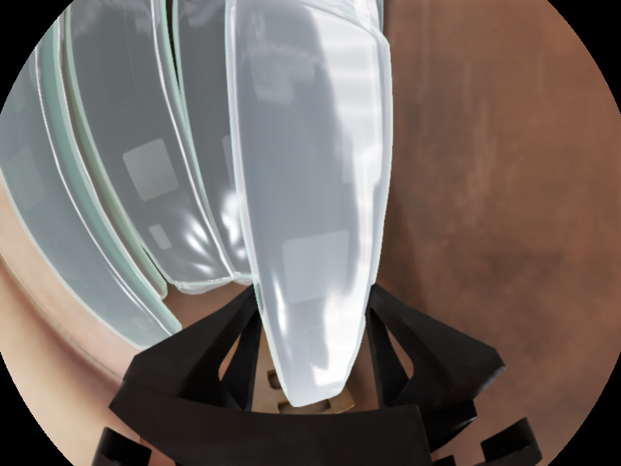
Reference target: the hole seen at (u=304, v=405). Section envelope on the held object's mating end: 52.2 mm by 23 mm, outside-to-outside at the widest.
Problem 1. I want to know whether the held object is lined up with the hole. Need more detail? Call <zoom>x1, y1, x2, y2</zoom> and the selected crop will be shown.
<zoom>210, 230, 440, 460</zoom>
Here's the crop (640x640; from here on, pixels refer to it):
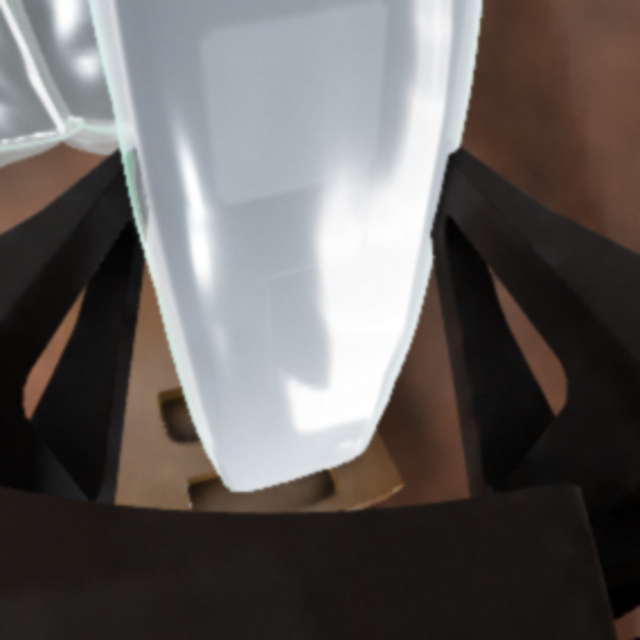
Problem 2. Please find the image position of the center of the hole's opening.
[263, 488]
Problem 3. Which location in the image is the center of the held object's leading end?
[291, 451]
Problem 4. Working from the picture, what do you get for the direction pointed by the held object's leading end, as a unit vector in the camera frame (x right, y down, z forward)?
[0.02, 0.87, 0.49]
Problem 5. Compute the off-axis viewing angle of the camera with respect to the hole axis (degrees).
10°
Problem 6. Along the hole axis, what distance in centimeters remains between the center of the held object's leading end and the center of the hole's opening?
Hard to tell from nearly end-on: about 0.00 to 2.10 cm. A side view would help.
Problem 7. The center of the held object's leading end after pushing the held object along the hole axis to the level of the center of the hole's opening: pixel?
[288, 460]
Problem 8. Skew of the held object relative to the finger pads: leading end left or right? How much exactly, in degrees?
Right, 1°
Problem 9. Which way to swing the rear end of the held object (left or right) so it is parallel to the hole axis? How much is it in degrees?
Right, 4°
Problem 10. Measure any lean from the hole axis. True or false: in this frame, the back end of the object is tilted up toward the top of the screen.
True
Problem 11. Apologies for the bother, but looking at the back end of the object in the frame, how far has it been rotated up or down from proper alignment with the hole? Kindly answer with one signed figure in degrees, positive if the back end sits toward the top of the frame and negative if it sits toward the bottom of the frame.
+8°
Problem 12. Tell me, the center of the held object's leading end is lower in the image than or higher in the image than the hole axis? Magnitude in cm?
Higher, 1.15 cm
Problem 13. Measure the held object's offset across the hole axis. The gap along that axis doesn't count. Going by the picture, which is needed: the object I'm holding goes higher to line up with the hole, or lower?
lower
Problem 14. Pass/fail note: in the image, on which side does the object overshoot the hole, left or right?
Right
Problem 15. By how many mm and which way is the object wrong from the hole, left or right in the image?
8.6 mm right
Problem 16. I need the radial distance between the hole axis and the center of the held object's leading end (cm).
1.44 cm
